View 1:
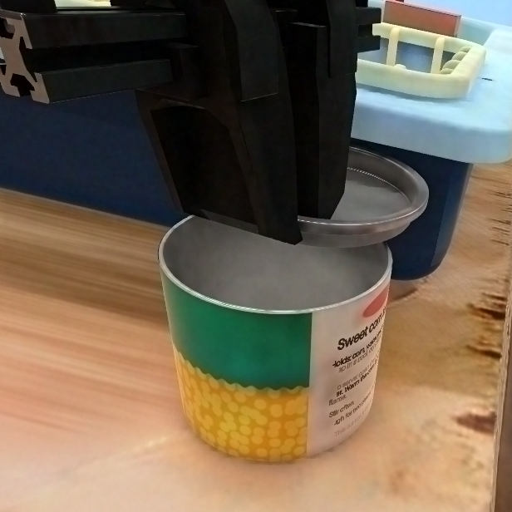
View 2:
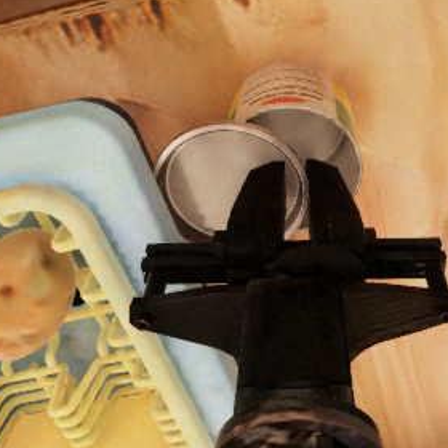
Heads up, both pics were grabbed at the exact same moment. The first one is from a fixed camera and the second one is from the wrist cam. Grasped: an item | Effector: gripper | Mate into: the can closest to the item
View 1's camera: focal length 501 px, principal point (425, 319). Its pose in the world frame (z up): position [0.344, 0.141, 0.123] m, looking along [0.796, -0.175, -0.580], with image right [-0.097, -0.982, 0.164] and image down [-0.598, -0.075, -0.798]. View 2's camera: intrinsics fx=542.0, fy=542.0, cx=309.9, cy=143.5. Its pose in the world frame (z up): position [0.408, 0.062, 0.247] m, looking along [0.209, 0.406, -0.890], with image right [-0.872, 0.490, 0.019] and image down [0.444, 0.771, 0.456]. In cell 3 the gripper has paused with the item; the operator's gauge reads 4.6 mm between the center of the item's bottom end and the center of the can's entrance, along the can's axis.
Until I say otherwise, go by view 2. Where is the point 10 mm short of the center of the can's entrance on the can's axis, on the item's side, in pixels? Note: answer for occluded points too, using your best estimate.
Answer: (289, 185)
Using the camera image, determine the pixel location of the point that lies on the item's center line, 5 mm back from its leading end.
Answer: (231, 189)
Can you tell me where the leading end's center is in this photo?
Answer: (232, 183)
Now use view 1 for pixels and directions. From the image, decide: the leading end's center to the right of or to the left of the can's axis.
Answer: right
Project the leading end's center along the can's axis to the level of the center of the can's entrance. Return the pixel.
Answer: (322, 216)
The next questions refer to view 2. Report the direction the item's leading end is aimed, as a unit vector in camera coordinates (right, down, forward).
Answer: [-0.02, -0.44, 0.90]
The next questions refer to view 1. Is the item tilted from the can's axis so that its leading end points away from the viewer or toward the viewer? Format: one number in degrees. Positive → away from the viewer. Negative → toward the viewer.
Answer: 1
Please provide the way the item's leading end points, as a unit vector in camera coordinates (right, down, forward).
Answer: [-0.17, 0.79, 0.59]
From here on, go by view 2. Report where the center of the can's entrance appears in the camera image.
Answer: (290, 172)
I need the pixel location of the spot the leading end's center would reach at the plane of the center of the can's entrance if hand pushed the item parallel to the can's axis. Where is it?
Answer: (234, 177)
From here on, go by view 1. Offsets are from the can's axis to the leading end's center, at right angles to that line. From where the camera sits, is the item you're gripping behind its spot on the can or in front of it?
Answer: Behind
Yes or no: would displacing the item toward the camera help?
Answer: Yes
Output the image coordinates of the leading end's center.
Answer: (323, 202)
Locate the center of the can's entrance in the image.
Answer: (282, 247)
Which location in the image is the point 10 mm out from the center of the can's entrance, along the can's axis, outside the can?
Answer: (282, 213)
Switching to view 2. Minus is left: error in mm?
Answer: -22.6 mm
